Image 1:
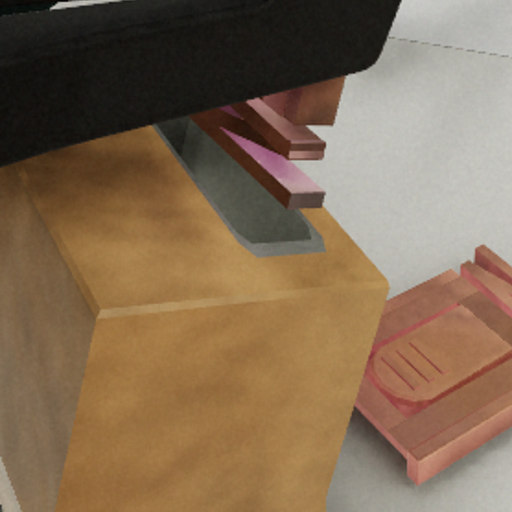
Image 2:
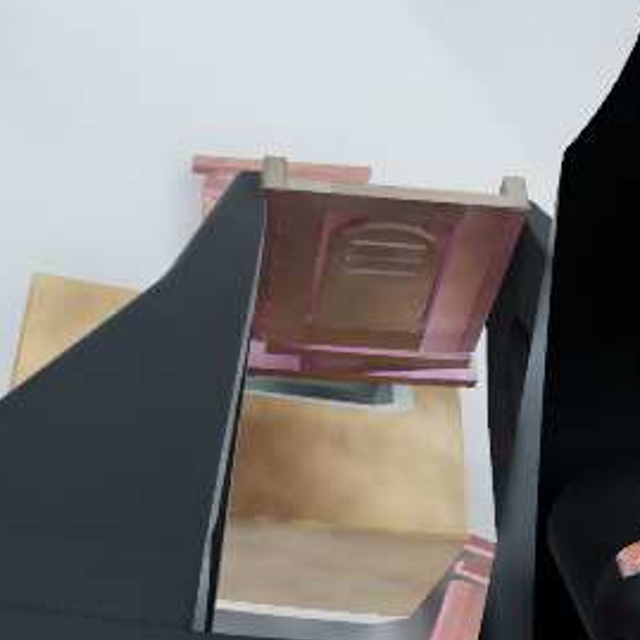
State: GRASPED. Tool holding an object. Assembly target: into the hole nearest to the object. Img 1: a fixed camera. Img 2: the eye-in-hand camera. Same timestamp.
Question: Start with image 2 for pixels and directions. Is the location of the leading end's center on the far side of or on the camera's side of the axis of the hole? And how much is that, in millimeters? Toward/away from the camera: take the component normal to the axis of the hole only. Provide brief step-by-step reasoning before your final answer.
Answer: Image 2: leading end at [349, 369], hole at [260, 362]
Image 1: leading end at [235, 145], hole at [220, 163]
Let g be the gap along the axis, d the offset away from image 2's camera, and s the offset to the right in image 2
s ≈ 11.1 mm
In image 2 it looks 2.7 mm out along the axis: 0.55 g + 0.84 d - 0.05 s = 2.7
In image 1 it looks 2.2 mm out along the axis: 0.9 g + 0.09 d - 0.43 s = 2.2
Solving: g = 7.9 mm, d = -1.3 mm
Final answer: 1.3 mm to the camera's side

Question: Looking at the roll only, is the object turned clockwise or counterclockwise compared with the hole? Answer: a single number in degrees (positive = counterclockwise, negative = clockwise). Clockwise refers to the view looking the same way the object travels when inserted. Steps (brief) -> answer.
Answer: Across its leading end, its midline runs from [222, 359] to [473, 375]
Matched to the hole, that would run from [222, 356] to [473, 378]
So it's rolled about 2° counterclockwise
Final answer: 2

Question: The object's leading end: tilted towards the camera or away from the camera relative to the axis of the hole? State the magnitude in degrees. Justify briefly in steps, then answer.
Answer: Leading end at [349, 369]
30 mm back along its center line: [388, 219]
If it were straight, that would be at [410, 228]
The difference has a component of 1.0 px away from the camera
At about 6.77 px/mm, that's 1.0 / 6.77 = 0.1 mm
Its tail end leans asin(0.1 / 30) = 0° that way
Final answer: 0°

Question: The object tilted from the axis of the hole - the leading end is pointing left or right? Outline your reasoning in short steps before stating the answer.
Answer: Leading end at [349, 369]
30 mm back along its center line: [388, 219]
If it were straight, that would be at [410, 228]
The difference has a component of 23.5 px left
At about 9.11 px/mm, that's 23.5 / 9.11 = 2.6 mm
Its tail end leans asin(2.6 / 30) = 5° that way, so its leading end points right
Final answer: right
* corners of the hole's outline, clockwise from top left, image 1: [135, 96], [200, 97], [318, 239], [245, 244]
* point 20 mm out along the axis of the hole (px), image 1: [257, 13]
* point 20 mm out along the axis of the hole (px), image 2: [288, 278]
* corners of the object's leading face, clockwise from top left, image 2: [222, 346], [472, 362], [475, 388], [221, 373]
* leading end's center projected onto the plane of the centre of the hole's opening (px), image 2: [336, 399]
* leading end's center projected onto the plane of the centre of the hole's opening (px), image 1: [220, 207]
